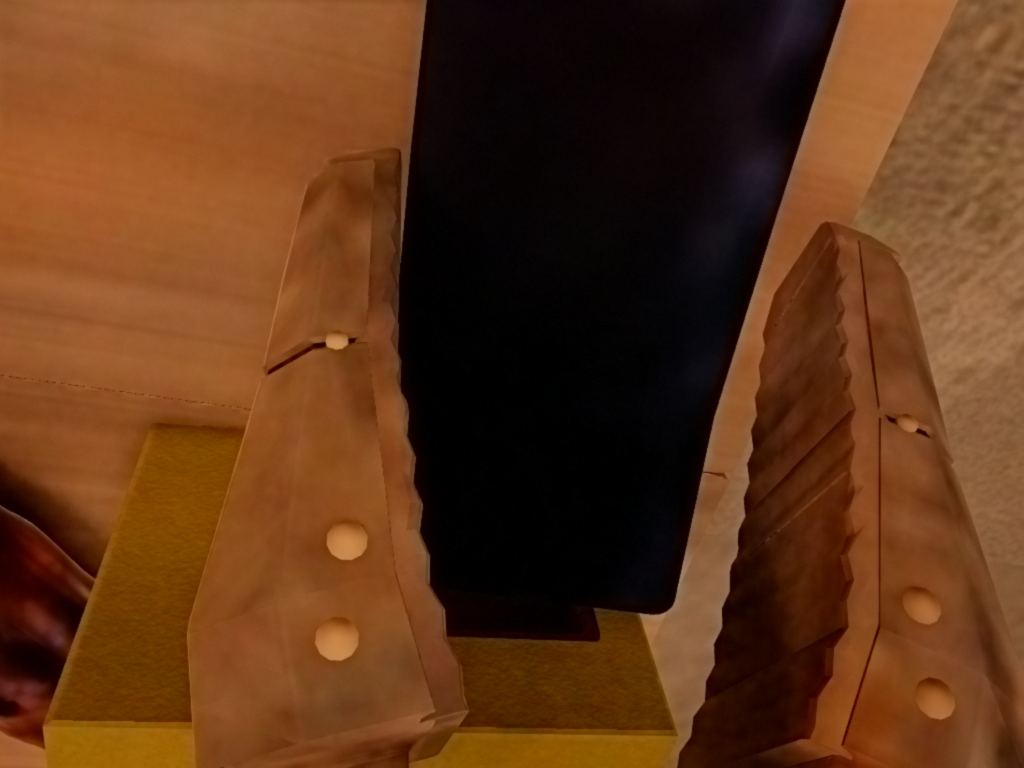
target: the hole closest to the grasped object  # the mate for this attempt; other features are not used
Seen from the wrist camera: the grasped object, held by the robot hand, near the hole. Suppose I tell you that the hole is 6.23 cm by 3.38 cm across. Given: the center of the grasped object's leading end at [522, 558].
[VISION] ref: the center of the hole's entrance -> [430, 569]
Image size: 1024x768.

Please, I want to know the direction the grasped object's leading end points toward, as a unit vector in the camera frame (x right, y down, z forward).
[-0.16, 0.90, 0.41]
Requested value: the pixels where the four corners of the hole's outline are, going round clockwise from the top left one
[288, 509], [558, 525], [585, 634], [274, 622]
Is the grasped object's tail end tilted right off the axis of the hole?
no
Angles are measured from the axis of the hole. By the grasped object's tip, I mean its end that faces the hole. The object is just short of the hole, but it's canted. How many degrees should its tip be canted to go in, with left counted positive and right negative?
+2°
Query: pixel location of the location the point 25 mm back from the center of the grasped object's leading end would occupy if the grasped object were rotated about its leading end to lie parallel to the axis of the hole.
[546, 461]
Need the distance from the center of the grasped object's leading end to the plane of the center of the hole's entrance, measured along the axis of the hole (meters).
0.0109
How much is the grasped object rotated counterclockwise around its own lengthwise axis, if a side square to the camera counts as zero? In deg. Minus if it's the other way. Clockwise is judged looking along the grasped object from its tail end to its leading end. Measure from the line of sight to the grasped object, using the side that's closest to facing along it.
8
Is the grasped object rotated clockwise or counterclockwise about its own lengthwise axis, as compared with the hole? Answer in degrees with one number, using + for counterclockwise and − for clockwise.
-8
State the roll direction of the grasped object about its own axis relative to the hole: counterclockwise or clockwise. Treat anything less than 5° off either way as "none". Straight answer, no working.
clockwise
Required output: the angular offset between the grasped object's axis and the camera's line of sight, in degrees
56
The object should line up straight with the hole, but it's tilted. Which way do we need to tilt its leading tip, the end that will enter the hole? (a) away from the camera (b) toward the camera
a
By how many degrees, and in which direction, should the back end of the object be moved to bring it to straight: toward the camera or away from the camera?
7°, toward the camera
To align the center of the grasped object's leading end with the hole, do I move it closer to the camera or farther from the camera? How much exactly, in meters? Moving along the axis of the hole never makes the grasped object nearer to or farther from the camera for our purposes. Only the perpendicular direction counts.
0.0028 m farther
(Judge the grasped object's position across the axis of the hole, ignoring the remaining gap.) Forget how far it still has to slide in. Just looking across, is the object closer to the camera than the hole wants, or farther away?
closer
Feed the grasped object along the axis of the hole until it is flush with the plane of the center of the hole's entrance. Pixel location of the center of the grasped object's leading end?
[512, 596]
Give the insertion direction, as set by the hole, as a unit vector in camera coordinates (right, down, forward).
[-0.18, 0.84, 0.51]
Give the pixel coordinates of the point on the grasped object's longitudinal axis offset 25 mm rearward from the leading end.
[542, 452]
